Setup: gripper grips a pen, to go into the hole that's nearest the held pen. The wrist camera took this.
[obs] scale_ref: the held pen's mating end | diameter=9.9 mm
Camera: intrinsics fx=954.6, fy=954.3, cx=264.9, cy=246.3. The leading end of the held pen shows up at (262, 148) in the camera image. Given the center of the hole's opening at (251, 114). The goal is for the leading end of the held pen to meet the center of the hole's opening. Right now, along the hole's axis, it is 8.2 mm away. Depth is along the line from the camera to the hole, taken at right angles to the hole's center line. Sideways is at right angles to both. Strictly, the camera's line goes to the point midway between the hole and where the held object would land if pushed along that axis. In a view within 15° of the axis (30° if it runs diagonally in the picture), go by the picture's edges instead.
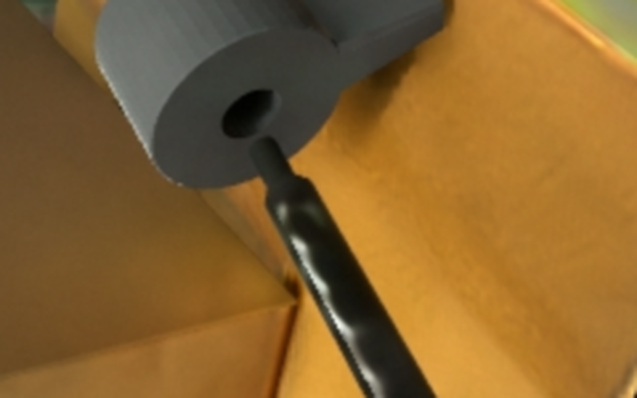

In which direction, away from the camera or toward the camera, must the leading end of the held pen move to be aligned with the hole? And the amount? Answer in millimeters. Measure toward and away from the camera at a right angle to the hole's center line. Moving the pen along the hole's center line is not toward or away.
0.0 mm

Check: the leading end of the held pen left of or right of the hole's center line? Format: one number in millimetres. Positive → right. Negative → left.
-1.7

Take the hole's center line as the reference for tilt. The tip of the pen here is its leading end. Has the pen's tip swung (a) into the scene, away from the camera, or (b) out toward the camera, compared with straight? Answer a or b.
a

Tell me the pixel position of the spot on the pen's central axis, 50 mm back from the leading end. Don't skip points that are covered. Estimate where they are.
(377, 357)

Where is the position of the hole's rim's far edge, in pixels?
(261, 130)

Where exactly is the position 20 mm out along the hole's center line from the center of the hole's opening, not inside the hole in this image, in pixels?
(299, 187)

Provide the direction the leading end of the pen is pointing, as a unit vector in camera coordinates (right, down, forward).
[-0.37, -0.74, 0.56]

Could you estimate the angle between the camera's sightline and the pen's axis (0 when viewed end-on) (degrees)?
50°

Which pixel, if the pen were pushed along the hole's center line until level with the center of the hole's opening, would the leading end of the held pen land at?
(243, 119)
